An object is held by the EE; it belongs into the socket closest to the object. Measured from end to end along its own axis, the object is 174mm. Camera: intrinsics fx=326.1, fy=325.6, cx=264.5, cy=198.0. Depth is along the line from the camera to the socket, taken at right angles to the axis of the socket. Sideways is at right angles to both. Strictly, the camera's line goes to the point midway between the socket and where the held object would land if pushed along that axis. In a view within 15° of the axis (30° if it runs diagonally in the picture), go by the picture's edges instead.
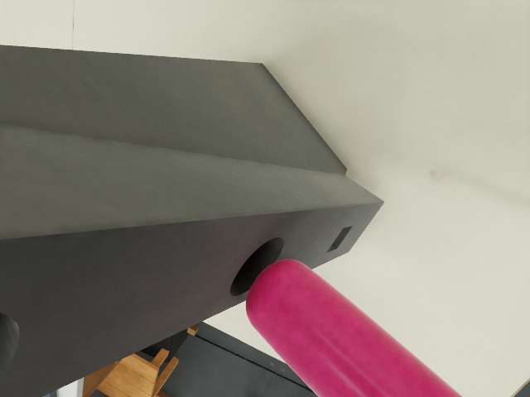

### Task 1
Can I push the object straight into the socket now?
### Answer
Not yet. Move the object 1.7 mm toward the top of the picture and 5.3 mm away from the viewer. Then push it straight in.
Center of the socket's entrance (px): [258, 266]
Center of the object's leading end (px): [260, 276]
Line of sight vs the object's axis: 74°
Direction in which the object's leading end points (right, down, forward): [-0.71, -0.56, 0.42]
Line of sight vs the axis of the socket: 71°
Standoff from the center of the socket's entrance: 4.2 mm
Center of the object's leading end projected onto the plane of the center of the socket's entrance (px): [249, 266]
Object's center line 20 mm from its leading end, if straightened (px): [315, 330]
